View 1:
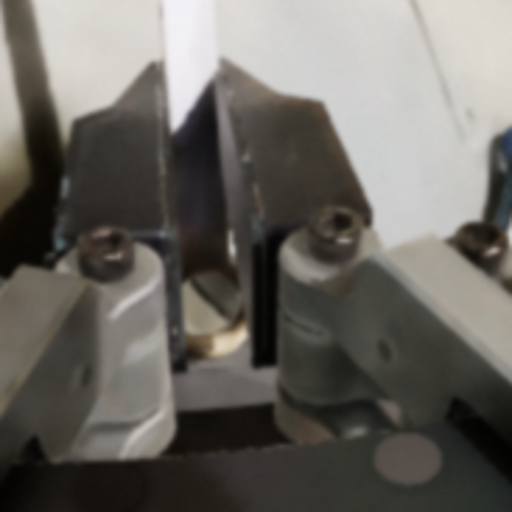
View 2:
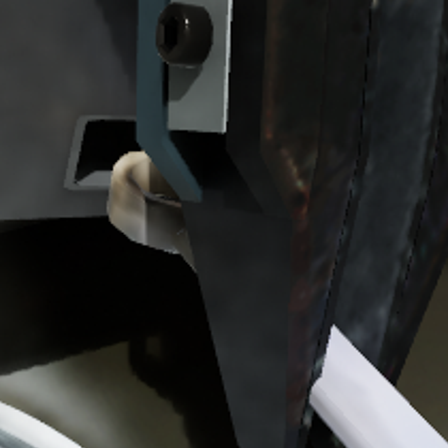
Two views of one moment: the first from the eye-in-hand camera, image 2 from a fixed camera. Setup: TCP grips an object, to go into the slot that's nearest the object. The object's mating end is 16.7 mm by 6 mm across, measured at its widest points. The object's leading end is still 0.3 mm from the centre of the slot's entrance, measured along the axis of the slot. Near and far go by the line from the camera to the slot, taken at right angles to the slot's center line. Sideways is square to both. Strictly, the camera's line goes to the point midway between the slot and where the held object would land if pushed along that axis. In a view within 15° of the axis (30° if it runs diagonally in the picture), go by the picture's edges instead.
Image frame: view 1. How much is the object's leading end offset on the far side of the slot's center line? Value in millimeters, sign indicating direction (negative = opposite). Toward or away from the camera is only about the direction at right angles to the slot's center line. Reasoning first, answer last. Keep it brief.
View 1: leading end at (206, 353), slot at (206, 359)
View 2: leading end at (145, 168), slot at (148, 154)
Let g be the gap along the axis, d the offset away from view 1's camera, and s the offset to the right in view 1
s ≈ 0.1 mm
In view 1 it looks 0.9 mm out along the axis: 0.95 g + 0.33 d = 0.9
In view 2 it looks -1.6 mm across the axis (right is positive): -0.8 d - 0.59 s = -1.6
Solving: g = 0.3 mm, d = 1.9 mm
=> 1.9

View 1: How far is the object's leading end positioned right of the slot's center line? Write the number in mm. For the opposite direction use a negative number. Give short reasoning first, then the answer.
Leading end at (206, 353), slot at (206, 359)
Gap along the axis ≈ 0.3 mm
Pushed straight in, it lands at (206, 355)
Its miss has a component of 0.7 px right
Scale that way ≈ 6.27 px/mm
Offset = 0.7 / 6.27 = 0.1 mm
=> 0.1

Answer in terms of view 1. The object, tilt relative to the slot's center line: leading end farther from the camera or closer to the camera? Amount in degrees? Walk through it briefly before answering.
If it were straight, the object would be seen about 71° from end-on
It's seen about 71° from end-on
Its back end leans 71 - 71 = 0°
=> 0 degrees

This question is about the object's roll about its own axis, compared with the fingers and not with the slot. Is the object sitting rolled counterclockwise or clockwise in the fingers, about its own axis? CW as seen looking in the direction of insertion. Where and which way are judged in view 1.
Counterclockwise

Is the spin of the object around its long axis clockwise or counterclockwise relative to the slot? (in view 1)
Counterclockwise

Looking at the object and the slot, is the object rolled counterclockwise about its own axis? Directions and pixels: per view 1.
Yes

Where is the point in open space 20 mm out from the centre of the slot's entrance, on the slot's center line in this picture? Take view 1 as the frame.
(197, 237)

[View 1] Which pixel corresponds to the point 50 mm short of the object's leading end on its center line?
(188, 42)

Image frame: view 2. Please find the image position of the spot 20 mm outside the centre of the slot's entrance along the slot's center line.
(226, 236)

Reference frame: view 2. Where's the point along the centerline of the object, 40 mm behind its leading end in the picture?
(314, 352)

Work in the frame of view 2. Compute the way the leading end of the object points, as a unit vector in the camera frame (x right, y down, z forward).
[-0.51, -0.62, 0.60]

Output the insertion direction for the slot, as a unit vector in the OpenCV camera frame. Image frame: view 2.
[-0.52, -0.62, 0.59]

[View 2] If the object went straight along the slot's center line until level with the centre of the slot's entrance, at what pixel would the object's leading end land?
(144, 167)

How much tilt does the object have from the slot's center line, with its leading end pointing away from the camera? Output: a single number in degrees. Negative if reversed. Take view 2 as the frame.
1

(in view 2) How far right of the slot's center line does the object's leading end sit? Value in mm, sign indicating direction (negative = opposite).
-1.6

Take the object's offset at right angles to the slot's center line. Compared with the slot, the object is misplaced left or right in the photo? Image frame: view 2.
Left
